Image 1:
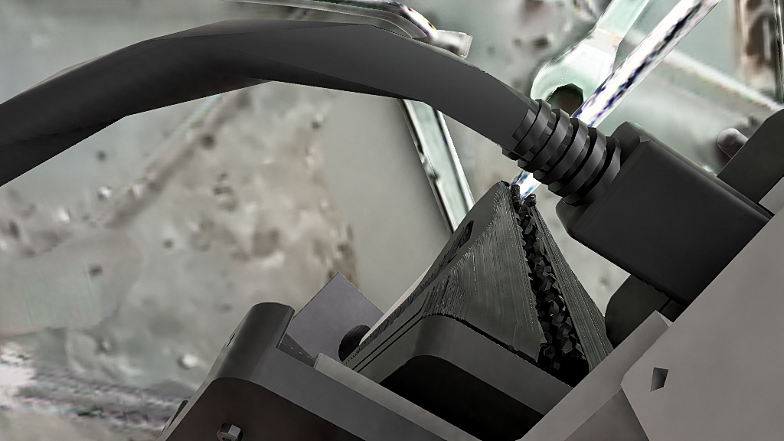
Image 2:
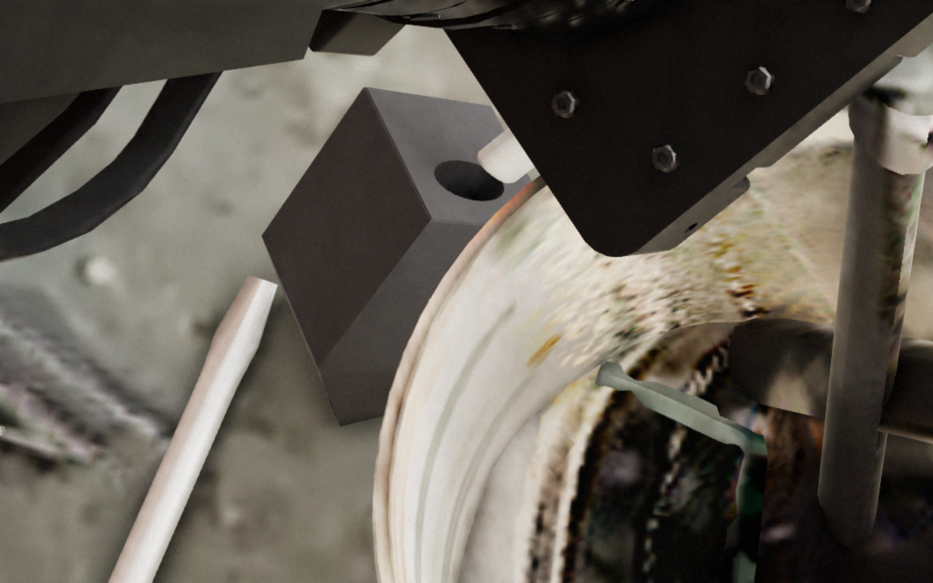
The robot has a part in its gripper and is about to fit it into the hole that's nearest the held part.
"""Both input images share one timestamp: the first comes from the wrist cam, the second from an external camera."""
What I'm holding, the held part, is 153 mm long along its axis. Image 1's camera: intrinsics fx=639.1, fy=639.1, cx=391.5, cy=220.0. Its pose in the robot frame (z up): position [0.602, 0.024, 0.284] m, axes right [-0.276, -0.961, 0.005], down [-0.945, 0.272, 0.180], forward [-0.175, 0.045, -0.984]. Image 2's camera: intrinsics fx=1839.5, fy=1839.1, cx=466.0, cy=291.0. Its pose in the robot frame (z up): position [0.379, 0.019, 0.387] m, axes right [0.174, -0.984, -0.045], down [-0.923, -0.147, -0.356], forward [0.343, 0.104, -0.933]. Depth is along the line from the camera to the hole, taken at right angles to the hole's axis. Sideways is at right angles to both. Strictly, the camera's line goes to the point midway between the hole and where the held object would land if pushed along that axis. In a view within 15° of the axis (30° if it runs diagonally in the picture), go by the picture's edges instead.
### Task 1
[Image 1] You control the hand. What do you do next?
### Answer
Swing the part's tail end 12° left and 15° down in the image, pivoting on its leading end. Move the part 2.5 mm left and 2.0 mm up in the image. Then slide it straight in.
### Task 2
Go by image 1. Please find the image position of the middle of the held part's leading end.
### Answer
(367, 345)
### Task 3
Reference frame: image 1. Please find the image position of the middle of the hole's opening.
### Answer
(356, 344)
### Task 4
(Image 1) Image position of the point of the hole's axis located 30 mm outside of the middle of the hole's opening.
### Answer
(381, 317)
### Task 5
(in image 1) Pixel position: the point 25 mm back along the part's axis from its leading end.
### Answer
(404, 307)
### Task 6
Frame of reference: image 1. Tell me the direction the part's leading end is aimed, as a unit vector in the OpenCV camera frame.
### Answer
[-0.51, 0.62, 0.60]
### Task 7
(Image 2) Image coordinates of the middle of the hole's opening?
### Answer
(469, 180)
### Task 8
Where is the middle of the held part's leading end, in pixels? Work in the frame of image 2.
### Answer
(493, 169)
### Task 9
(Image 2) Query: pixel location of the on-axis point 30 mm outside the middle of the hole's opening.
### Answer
(553, 71)
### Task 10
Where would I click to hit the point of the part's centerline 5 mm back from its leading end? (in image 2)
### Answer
(513, 153)
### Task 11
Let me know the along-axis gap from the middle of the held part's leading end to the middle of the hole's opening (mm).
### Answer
6.6
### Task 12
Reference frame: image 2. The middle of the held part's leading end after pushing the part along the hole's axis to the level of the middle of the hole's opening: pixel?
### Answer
(475, 192)
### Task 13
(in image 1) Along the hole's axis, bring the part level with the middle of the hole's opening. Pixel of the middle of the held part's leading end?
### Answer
(362, 350)
